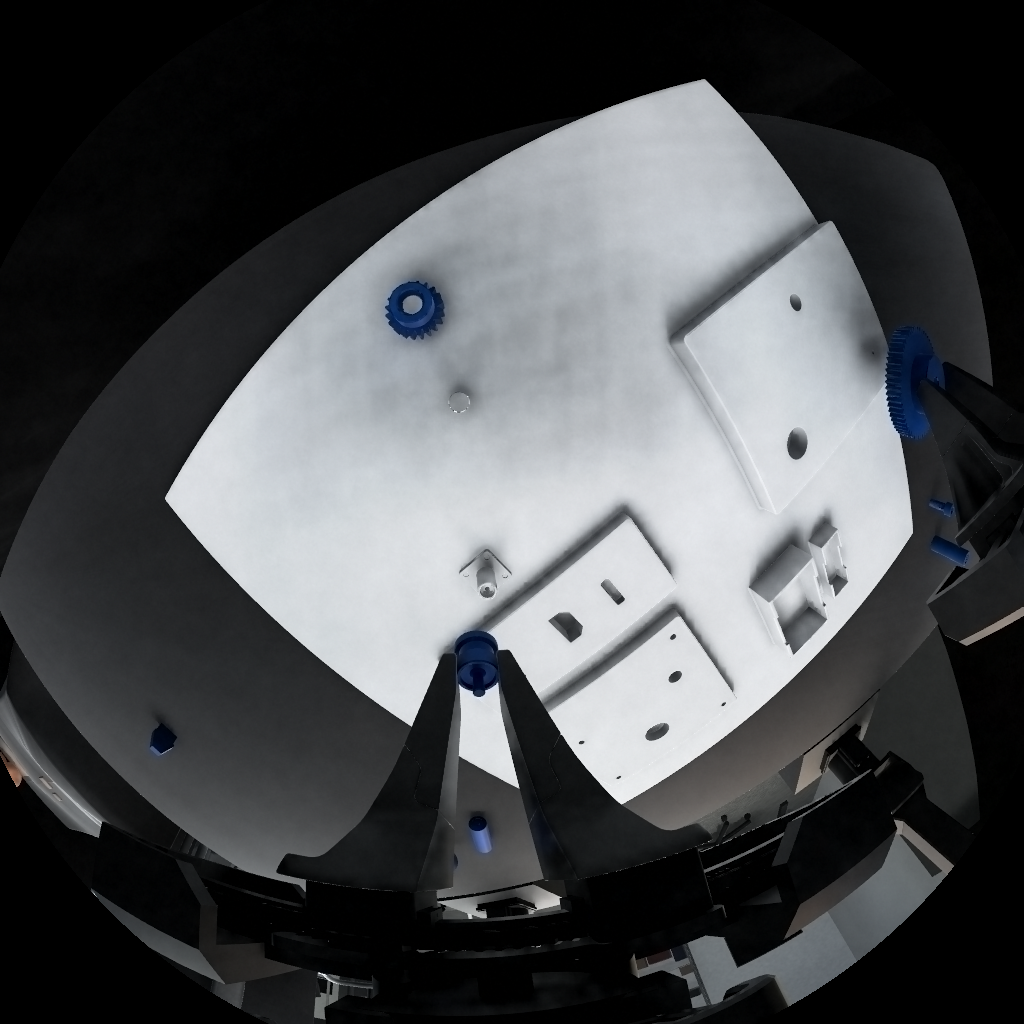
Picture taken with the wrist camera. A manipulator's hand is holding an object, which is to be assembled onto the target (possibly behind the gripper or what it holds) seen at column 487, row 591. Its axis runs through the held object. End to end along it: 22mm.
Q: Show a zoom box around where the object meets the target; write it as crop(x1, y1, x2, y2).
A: crop(400, 530, 590, 720)
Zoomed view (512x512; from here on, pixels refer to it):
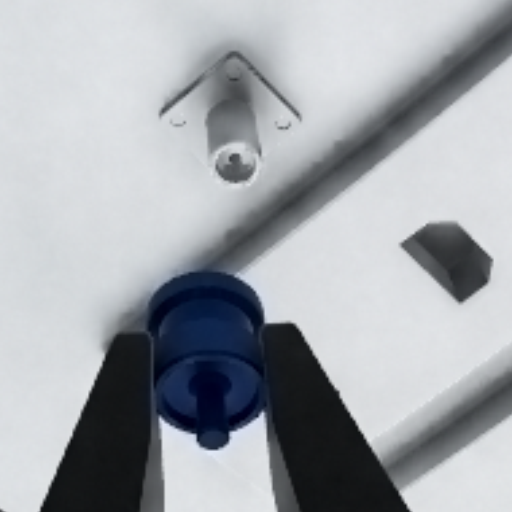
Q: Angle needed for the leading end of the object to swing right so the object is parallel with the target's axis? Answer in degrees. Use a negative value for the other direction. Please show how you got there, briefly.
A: Leading end at [204, 315]
20 mm back along its center line: [212, 427]
If it were straight, that would be at [211, 423]
The difference has a component of 0.3 px right
At about 9.32 px/mm, that's 0.3 / 9.32 = 0.0 mm
Its back end leans asin(0.0 / 20) = 0° that way
So: 0
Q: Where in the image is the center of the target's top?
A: [236, 165]
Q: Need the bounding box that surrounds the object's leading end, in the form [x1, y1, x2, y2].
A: [145, 268, 263, 359]
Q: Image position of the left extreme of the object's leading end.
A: [145, 319]
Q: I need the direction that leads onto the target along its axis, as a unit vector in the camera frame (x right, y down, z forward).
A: [-0.11, -0.29, 0.95]
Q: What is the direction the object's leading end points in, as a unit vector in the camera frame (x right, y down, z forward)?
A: [-0.12, -0.32, 0.94]
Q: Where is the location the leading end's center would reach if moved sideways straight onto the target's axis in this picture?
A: [253, 307]
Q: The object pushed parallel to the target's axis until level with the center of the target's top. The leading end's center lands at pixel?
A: [196, 172]
